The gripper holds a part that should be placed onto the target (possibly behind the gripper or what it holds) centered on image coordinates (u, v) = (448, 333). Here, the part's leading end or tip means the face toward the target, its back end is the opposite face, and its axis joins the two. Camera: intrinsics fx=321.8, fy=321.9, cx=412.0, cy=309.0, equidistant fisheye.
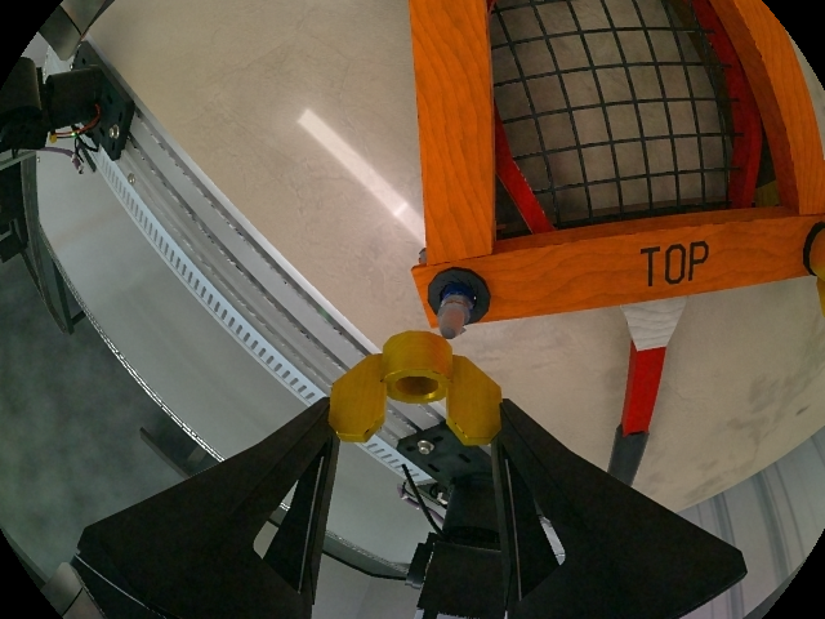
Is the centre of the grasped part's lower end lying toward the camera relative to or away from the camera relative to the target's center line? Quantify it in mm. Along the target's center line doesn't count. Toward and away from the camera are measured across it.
2.7 mm away
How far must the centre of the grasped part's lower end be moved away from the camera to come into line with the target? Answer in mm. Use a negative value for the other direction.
-2.7
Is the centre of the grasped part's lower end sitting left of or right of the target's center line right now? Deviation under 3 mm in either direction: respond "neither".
Left
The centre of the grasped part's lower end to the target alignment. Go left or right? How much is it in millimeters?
7.8 mm right
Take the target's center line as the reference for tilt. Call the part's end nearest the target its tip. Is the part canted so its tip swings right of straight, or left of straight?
Left
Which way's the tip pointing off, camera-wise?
Toward the camera.
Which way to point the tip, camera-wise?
Away from the camera.
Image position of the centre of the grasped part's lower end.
(417, 350)
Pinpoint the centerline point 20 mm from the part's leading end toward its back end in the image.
(416, 406)
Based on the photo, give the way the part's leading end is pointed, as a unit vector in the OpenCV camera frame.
[0.03, -0.74, 0.67]
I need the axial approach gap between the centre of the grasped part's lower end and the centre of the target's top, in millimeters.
10.5
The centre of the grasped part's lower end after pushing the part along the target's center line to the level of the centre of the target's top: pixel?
(425, 332)
